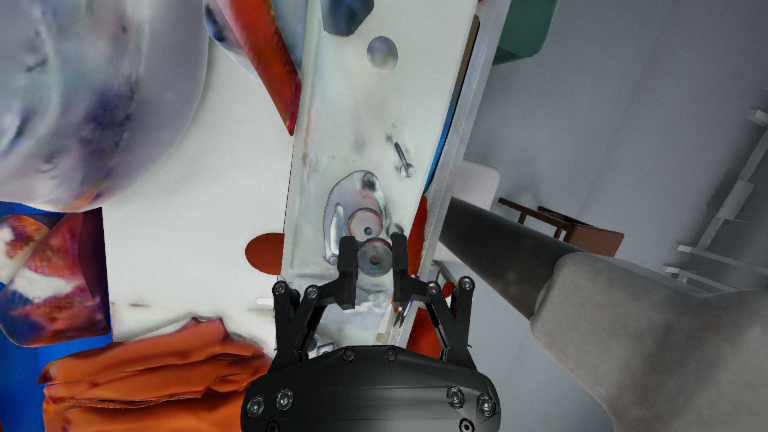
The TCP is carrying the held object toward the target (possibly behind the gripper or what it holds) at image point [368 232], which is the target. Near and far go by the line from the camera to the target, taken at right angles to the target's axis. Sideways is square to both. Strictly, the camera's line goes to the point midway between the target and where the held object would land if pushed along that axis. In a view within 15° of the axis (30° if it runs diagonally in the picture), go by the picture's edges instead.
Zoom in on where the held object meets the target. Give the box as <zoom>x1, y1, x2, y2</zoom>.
<zoom>330, 200, 430, 300</zoom>
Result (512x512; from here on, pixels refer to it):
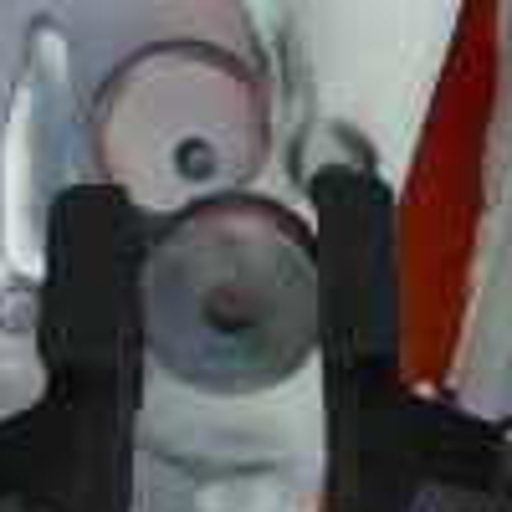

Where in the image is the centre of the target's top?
(197, 166)

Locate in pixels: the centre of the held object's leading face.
(236, 277)

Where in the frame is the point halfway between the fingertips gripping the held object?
(227, 230)

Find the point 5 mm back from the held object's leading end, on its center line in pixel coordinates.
(233, 295)

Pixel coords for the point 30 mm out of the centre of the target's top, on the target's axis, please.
(237, 258)

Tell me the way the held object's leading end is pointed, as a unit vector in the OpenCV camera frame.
[0.03, -0.22, 0.97]

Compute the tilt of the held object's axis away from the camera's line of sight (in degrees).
23°

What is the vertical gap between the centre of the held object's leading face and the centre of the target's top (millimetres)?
30.4 mm

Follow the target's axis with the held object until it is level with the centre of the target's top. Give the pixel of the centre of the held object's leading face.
(195, 181)

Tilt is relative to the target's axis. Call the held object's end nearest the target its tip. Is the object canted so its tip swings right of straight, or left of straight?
Right

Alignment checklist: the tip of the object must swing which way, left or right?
left

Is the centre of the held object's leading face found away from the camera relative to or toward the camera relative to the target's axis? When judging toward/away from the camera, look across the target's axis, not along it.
away
